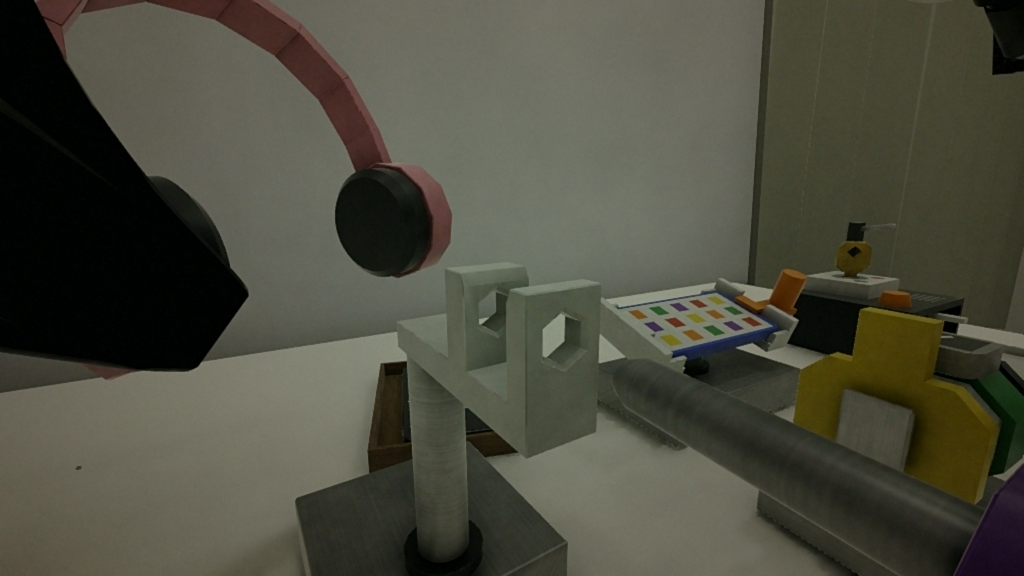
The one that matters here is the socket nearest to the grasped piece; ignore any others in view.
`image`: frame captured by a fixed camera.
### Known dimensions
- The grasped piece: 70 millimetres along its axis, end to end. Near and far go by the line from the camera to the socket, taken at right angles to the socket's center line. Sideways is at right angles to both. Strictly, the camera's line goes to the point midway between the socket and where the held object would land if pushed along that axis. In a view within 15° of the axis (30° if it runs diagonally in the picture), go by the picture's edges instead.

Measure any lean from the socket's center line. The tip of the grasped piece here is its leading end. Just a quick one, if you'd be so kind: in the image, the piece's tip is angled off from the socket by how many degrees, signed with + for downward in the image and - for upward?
-3.0°
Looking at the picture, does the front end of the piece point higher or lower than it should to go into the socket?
higher
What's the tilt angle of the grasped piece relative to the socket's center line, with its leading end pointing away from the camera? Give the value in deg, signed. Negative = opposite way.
1.3
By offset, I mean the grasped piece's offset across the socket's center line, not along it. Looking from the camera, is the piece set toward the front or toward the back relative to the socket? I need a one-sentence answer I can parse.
It is set toward the front.
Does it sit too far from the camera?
No.
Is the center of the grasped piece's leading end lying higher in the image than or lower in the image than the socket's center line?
lower
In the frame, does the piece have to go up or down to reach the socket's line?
It has to go up in the frame.
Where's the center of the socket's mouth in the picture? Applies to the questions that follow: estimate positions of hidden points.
(565, 340)
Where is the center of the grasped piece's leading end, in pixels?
(625, 376)
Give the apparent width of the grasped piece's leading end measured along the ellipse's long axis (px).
45 px
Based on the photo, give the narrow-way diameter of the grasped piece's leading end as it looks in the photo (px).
30 px
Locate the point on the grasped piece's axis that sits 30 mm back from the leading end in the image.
(859, 500)
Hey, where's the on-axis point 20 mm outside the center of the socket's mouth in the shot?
(649, 375)
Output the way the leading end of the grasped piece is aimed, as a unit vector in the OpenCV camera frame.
[-0.50, -0.21, 0.84]
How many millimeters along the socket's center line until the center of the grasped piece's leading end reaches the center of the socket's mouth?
18.4 mm
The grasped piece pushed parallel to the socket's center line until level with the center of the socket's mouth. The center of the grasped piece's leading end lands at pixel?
(551, 343)
